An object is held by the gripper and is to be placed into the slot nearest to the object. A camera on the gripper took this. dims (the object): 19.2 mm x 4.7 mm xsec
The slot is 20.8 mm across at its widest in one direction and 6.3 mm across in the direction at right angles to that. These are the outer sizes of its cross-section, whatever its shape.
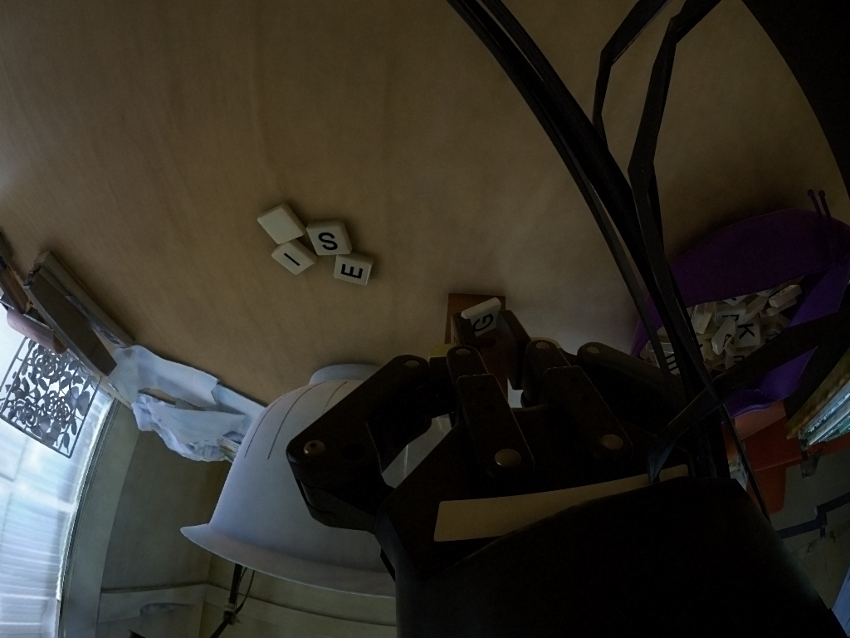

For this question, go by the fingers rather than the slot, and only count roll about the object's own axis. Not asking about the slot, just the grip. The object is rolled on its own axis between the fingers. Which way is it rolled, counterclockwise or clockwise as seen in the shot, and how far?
Counterclockwise, 23°
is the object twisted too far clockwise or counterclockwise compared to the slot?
counterclockwise
